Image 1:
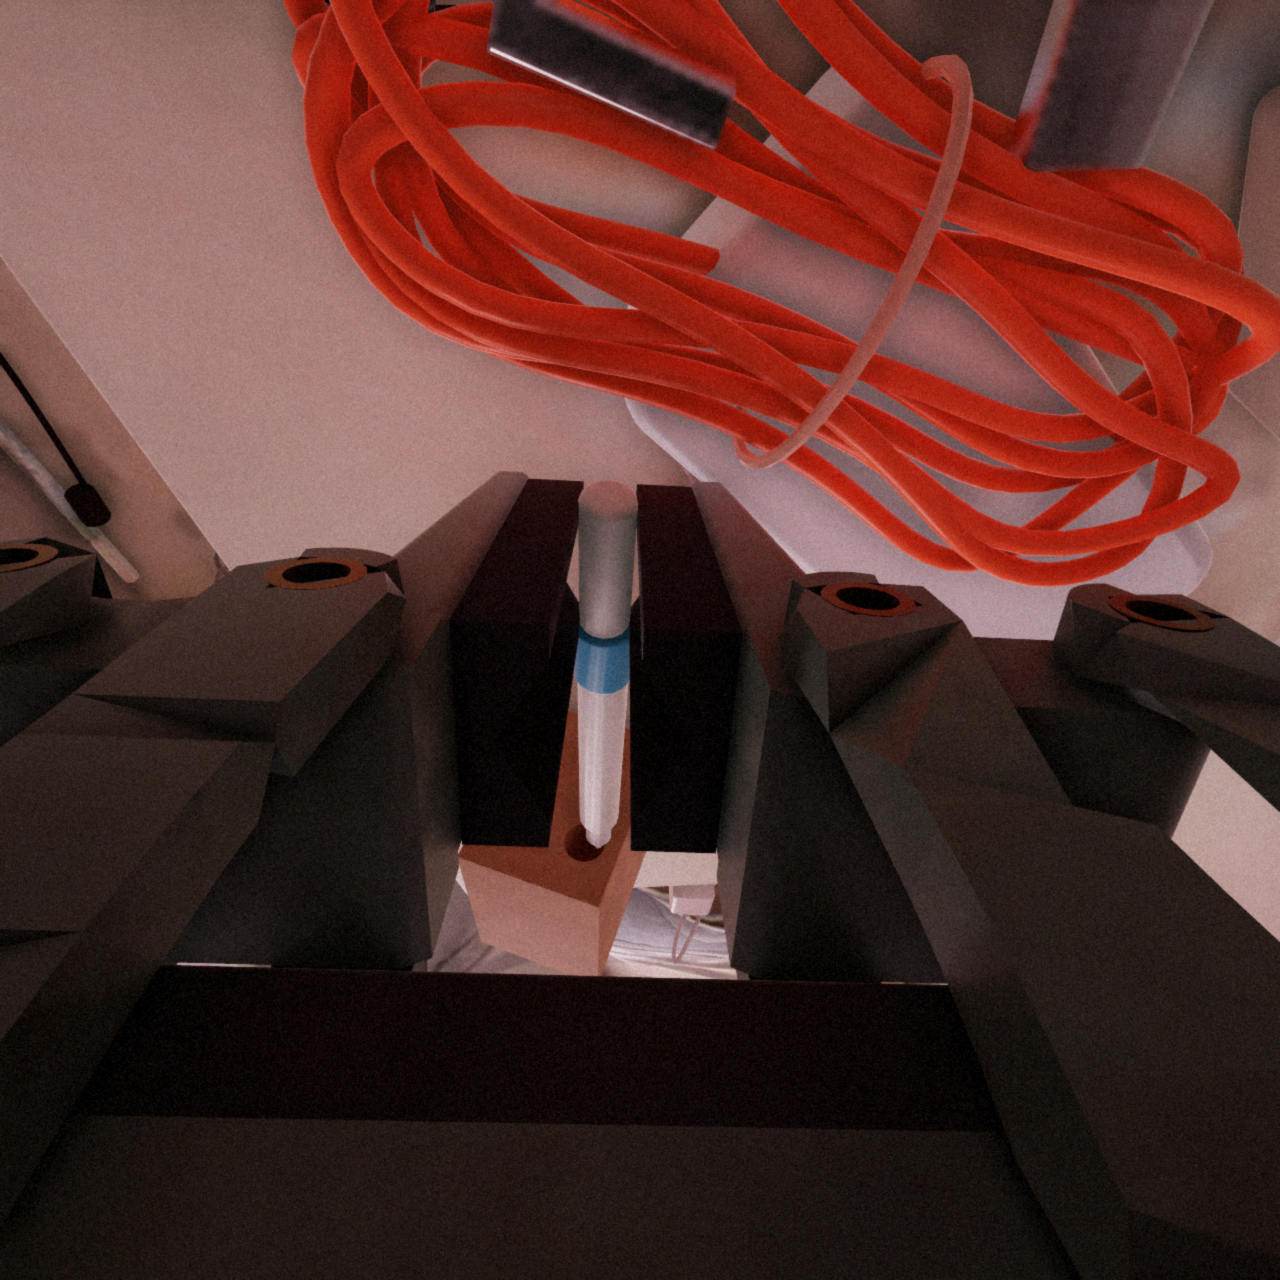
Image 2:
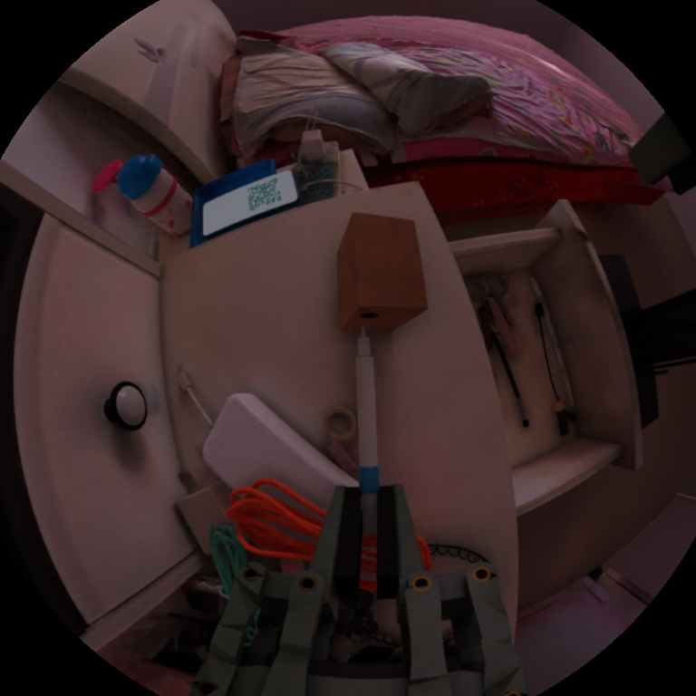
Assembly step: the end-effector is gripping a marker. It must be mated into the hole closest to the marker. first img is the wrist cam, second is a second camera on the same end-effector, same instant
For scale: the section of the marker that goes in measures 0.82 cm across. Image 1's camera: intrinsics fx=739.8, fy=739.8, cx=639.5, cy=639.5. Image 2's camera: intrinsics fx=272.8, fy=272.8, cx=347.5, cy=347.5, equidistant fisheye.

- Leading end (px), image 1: [598, 846]
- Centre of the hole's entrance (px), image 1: [584, 842]
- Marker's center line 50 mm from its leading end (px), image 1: [601, 728]
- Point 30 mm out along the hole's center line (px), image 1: [583, 773]
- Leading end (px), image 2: [362, 325]
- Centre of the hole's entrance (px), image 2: [369, 315]
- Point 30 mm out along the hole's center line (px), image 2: [373, 375]
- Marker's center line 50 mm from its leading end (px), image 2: [367, 430]
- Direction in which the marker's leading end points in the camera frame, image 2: [-0.03, -0.98, 0.22]
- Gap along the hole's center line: 6.0 mm
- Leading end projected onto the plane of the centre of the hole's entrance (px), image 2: [362, 314]
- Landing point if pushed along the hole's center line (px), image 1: [598, 858]
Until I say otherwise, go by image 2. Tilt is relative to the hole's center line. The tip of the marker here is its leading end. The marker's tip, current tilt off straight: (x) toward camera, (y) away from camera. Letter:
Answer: y
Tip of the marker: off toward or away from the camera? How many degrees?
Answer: Away, 3°
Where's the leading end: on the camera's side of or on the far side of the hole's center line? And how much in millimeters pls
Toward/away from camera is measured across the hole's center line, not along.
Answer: Camera's side, 3.8 mm
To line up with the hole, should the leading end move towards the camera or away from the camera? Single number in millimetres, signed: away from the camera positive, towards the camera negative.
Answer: 3.8
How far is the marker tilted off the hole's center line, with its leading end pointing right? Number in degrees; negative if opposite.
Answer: 1
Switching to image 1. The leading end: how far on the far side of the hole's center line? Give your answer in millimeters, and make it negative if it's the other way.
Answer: -4.1
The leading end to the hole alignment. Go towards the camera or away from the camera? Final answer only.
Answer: Away
